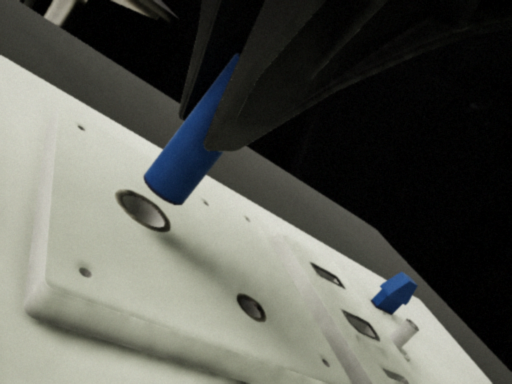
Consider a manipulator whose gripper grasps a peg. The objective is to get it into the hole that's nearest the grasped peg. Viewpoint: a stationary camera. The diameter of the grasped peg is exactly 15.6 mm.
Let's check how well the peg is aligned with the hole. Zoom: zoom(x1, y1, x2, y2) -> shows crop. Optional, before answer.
zoom(80, 120, 240, 280)
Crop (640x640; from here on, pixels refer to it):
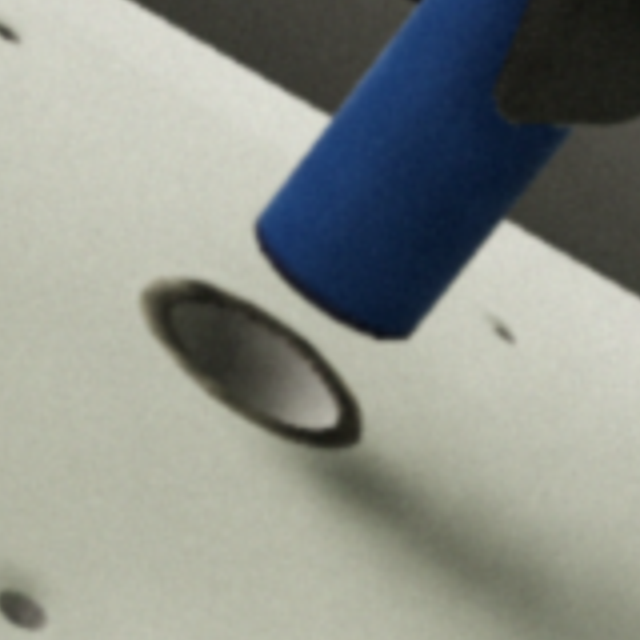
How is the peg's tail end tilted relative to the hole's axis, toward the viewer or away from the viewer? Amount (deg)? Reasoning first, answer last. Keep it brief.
If it were straight, the peg would be seen about 70° from end-on
It's seen about 70° from end-on
Its tail end leans 70 - 70 = 0°
So: 0°
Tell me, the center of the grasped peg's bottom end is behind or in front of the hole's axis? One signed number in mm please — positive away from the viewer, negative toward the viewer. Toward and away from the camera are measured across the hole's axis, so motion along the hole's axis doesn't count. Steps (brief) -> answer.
Lower end at (331, 281), hole at (258, 361)
Gap along the axis ≈ 12.3 mm
Pushed straight in, it lands at (246, 392)
Its miss has a component of 31.7 px toward the viewer
Scale that way ≈ 4.7 px/mm
Offset = 31.7 / 4.7 = 6.7 mm
So: -6.7
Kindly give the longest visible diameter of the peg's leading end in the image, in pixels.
194 px
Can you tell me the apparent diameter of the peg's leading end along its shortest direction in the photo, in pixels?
64 px
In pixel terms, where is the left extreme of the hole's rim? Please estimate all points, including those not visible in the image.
(175, 301)
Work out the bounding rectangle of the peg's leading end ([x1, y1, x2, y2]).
[250, 218, 410, 345]
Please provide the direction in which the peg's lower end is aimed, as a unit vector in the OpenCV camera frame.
[-0.62, 0.75, 0.22]
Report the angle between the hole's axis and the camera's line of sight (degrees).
67°
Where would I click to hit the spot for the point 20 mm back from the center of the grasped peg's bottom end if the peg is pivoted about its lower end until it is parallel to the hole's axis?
(477, 91)
